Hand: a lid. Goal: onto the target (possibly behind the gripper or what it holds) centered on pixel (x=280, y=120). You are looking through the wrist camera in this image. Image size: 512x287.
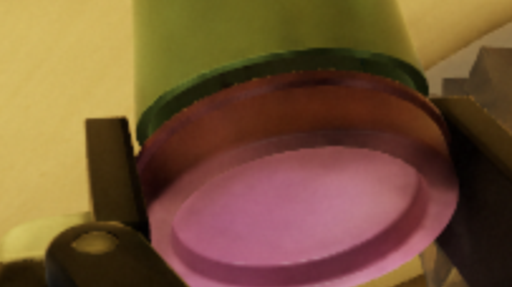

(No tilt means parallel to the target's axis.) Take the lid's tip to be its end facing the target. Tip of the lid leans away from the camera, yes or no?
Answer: Yes

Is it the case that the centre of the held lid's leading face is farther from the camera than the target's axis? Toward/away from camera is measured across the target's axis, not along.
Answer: yes

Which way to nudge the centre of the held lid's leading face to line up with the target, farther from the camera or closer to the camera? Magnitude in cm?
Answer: closer, 0.31 cm

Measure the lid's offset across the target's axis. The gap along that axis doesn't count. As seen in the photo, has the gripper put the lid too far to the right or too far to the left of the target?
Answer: It has put it too far to the left.

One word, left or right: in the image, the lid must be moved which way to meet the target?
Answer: right

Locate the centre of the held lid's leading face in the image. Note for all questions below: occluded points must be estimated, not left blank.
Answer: (286, 173)

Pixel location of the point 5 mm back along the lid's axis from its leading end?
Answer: (293, 201)

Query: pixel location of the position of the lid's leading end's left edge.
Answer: (130, 205)

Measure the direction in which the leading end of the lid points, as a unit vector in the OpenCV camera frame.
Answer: [-0.09, -0.74, 0.67]

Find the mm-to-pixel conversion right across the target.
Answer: 6.6

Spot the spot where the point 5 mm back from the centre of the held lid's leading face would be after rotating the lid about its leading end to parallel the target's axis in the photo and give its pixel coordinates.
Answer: (292, 204)

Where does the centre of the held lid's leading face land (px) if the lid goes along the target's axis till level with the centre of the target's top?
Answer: (278, 128)
